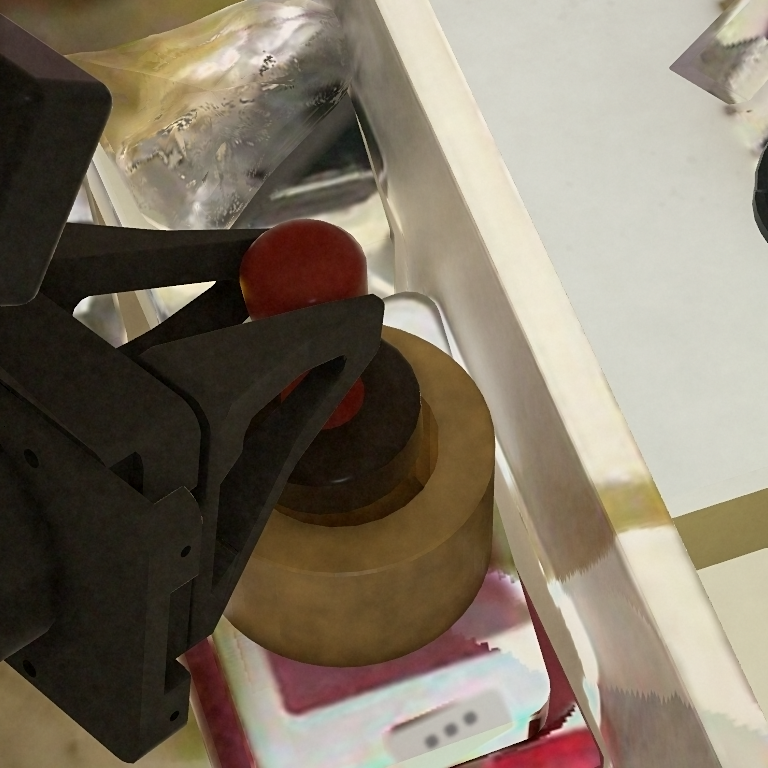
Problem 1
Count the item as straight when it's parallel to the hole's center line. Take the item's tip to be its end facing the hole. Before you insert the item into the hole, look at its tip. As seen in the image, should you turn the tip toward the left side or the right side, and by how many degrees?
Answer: The left side, 3 degrees
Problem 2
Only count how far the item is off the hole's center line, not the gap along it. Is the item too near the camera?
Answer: Yes
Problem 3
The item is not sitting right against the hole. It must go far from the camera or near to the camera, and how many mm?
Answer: Far from the camera, by 1.3 mm.
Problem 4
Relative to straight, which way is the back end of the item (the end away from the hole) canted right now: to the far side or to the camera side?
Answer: Camera side
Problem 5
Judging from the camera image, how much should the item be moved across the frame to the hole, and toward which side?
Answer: 2.3 mm toward the right
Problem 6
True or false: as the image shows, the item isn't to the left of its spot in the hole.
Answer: False
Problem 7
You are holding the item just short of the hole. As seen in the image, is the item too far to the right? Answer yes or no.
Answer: No
